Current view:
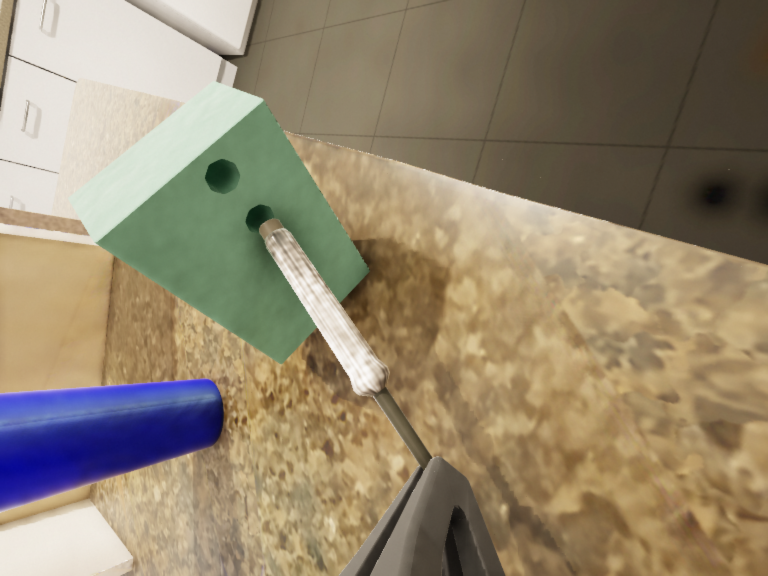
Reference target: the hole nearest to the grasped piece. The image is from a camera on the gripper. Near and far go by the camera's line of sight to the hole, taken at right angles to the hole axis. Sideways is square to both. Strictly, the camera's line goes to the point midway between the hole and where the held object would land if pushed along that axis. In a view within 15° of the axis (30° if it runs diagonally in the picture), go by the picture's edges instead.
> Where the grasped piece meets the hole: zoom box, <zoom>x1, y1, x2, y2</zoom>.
<zoom>220, 170, 330, 280</zoom>
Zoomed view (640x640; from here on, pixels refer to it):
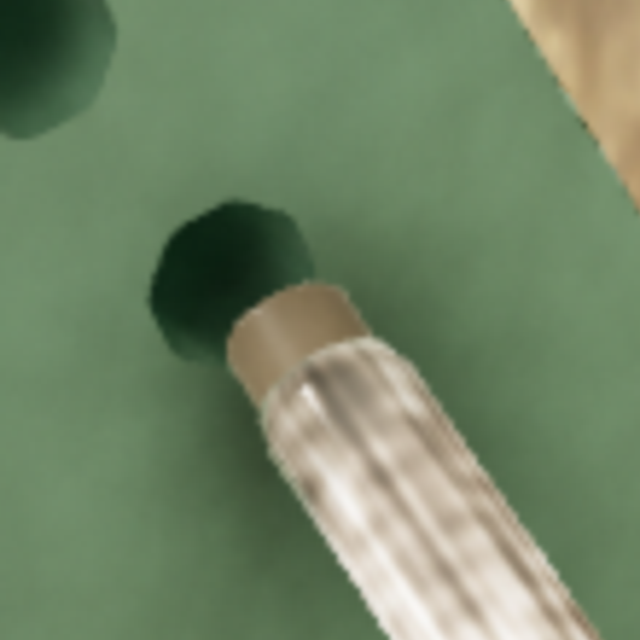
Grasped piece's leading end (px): [278, 315]
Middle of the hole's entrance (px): [234, 286]
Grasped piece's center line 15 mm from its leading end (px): [400, 497]
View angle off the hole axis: 35°
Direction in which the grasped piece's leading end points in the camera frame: [-0.57, -0.80, 0.20]
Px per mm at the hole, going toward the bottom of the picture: 15.6
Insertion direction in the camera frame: [-0.68, -0.47, 0.57]
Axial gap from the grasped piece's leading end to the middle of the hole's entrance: 2.9 mm
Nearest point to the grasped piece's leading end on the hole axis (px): [256, 303]
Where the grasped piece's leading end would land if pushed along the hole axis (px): [255, 298]
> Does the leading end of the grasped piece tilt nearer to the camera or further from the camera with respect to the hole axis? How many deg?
23° nearer
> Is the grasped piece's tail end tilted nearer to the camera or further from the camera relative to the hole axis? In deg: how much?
23° further
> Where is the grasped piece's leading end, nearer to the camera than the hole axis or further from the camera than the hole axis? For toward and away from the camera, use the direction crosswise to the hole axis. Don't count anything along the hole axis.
Further
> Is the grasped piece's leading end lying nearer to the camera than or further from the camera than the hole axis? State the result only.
Further
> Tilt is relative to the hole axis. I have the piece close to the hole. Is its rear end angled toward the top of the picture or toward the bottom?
Bottom
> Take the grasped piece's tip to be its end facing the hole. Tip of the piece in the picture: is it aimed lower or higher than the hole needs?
higher
